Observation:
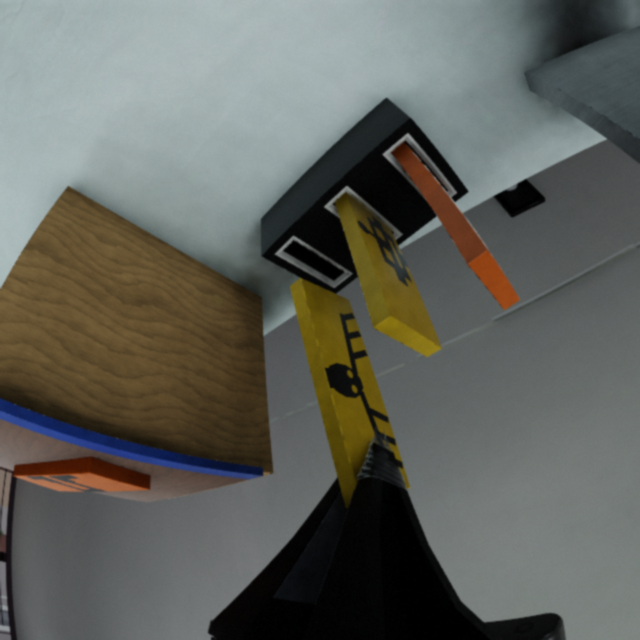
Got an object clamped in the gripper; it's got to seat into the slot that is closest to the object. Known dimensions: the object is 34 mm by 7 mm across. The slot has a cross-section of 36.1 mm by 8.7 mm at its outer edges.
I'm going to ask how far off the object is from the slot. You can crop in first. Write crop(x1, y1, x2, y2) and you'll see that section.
crop(110, 120, 480, 490)
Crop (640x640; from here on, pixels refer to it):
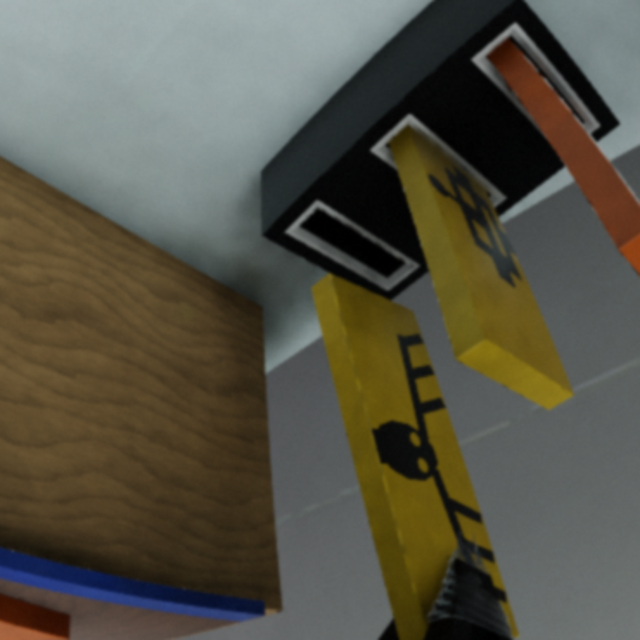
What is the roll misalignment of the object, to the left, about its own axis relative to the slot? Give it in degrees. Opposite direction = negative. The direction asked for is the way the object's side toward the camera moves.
-1
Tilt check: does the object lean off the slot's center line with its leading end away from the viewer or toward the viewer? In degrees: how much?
toward, 7°
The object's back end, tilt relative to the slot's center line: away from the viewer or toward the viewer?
away
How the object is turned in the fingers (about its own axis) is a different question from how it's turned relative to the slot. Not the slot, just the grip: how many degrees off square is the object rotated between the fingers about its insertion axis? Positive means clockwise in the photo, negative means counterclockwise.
6°
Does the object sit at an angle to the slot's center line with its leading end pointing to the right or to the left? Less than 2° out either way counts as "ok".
left
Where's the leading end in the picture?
(365, 299)
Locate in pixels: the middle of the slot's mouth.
(355, 249)
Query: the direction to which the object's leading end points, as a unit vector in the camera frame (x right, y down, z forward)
[-0.24, -0.83, 0.50]
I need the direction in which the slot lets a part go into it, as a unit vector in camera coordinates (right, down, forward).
[-0.14, -0.79, 0.60]
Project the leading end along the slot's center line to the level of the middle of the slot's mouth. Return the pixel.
(355, 249)
